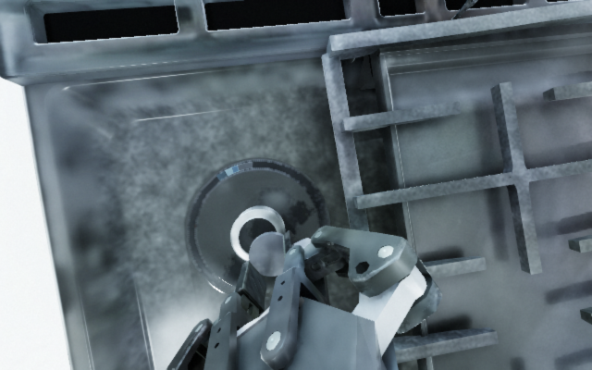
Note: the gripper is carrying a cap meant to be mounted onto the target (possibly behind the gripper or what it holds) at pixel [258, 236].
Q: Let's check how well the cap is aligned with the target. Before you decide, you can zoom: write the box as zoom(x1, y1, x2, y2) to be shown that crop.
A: zoom(220, 220, 330, 330)
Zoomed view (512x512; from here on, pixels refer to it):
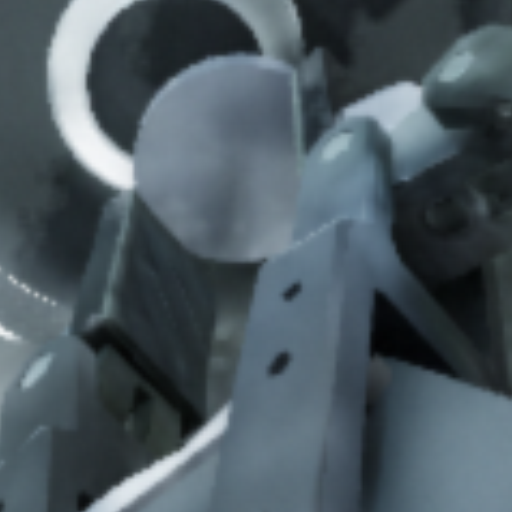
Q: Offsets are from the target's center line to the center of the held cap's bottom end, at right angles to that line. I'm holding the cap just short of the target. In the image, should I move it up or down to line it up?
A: up
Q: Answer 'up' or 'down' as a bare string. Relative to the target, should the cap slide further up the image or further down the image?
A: up
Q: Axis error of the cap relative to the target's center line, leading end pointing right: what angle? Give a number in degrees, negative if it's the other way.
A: 0
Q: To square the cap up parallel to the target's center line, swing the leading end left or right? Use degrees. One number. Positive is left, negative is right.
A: 0
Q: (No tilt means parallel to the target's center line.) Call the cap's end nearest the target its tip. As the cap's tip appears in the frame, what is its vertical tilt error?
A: Tip tilted up
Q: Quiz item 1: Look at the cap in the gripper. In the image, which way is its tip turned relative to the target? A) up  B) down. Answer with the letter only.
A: A
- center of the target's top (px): (176, 77)
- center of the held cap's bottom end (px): (240, 150)
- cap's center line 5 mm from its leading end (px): (240, 164)
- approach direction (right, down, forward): [-0.10, 0.02, 0.99]
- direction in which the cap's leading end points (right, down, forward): [-0.10, -0.15, 0.98]
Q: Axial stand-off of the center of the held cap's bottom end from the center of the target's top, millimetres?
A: Unclear from nearly end-on: probably 1 to 20 mm. A look from the side would help.
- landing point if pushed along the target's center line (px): (240, 142)
